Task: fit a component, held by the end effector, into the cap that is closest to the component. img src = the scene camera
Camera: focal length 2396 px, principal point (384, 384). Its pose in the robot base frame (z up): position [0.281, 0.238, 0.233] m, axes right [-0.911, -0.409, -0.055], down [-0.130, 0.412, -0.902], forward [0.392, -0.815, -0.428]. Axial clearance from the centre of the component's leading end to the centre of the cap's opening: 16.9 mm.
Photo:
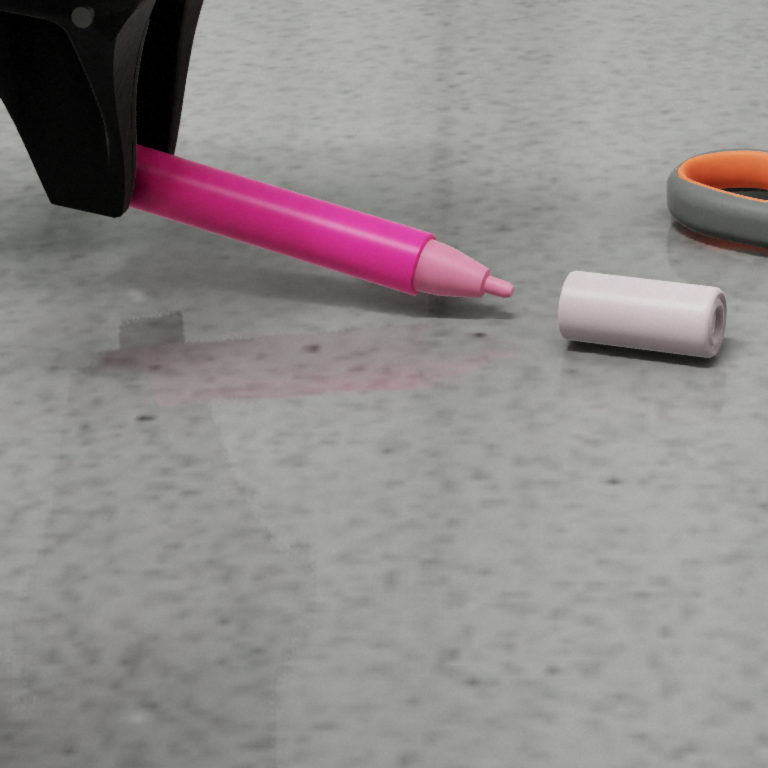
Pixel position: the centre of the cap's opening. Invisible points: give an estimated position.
(570, 305)
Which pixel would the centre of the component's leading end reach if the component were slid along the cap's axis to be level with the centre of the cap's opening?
(579, 300)
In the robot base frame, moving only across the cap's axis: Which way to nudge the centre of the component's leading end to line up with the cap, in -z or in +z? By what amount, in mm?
+z, 1 mm
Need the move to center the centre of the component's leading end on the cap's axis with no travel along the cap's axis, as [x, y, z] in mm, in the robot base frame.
[0.0, 6.0, 1.2]
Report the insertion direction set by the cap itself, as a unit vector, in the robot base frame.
[-1.00, 0.00, 0.00]
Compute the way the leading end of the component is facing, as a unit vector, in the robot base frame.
[-0.98, -0.03, -0.20]
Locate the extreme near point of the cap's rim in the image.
(560, 303)
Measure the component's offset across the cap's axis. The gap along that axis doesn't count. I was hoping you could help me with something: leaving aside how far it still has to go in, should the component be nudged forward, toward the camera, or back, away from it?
forward
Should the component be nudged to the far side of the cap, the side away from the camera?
No
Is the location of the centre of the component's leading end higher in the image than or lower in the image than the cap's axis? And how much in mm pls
higher, 1 mm
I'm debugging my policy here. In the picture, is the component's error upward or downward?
Upward
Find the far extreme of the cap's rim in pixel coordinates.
(580, 306)
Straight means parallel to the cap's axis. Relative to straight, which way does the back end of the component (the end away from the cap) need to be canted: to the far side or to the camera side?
Far side
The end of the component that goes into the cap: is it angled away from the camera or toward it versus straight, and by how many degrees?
Away from the camera, 6°
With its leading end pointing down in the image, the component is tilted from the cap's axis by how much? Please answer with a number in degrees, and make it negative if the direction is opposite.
+10
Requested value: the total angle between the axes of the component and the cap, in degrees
12 degrees
